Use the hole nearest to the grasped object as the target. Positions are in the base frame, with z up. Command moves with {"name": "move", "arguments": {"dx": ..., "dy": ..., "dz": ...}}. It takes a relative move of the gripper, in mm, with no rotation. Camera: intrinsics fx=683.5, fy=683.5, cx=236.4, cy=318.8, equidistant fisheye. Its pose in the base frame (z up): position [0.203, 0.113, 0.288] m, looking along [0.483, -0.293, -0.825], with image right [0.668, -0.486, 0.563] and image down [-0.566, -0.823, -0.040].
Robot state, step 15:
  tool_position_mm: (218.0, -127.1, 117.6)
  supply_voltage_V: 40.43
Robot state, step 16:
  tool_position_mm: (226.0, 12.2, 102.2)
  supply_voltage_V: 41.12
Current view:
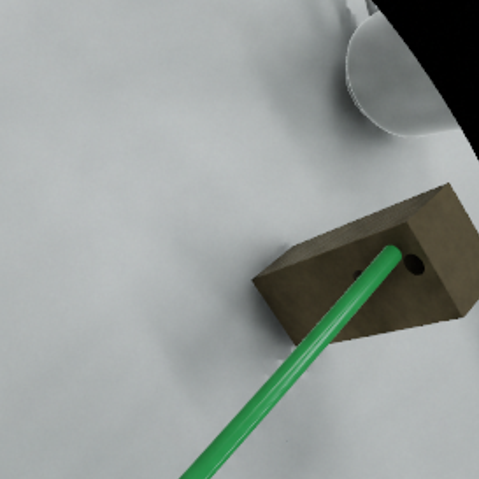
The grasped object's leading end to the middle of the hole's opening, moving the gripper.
{"name": "move", "arguments": {"dx": 3.4, "dy": -8.0, "dz": 4.4}}
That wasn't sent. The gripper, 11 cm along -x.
{"name": "move", "arguments": {"dx": -110.0, "dy": 0.0, "dz": 0.0}}
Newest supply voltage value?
41.12 V
